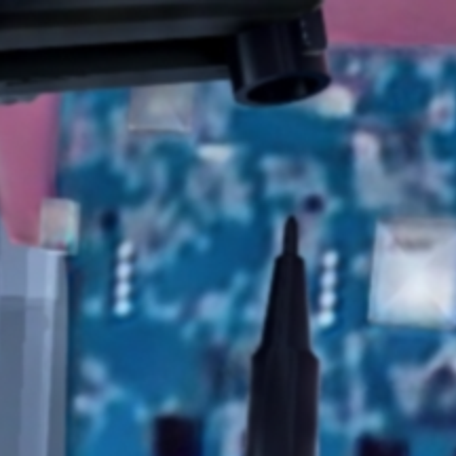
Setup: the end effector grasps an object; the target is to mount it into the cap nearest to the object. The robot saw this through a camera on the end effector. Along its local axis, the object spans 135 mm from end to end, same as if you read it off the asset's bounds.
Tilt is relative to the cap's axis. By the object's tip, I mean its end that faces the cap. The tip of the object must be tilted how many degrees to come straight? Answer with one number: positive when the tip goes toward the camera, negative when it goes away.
+3.8°
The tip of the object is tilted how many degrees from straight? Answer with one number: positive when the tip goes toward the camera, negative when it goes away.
-3.8°
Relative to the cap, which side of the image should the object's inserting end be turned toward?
Left
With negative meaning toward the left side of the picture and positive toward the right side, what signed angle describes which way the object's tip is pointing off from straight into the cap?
+11.9°
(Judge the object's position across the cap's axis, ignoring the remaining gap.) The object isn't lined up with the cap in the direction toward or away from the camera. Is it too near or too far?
Too near
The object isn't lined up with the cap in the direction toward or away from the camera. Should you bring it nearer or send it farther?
Farther
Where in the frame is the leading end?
(291, 216)
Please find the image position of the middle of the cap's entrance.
(282, 88)
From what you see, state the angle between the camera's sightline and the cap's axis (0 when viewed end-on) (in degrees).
73.0
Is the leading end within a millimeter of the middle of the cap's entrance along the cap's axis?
no
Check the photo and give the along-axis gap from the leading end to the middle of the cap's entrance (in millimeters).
15.7
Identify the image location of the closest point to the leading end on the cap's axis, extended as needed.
(305, 232)
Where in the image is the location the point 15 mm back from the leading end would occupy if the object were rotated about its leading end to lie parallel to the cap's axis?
(315, 359)
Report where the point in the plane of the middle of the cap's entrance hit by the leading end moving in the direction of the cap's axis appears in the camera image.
(267, 64)
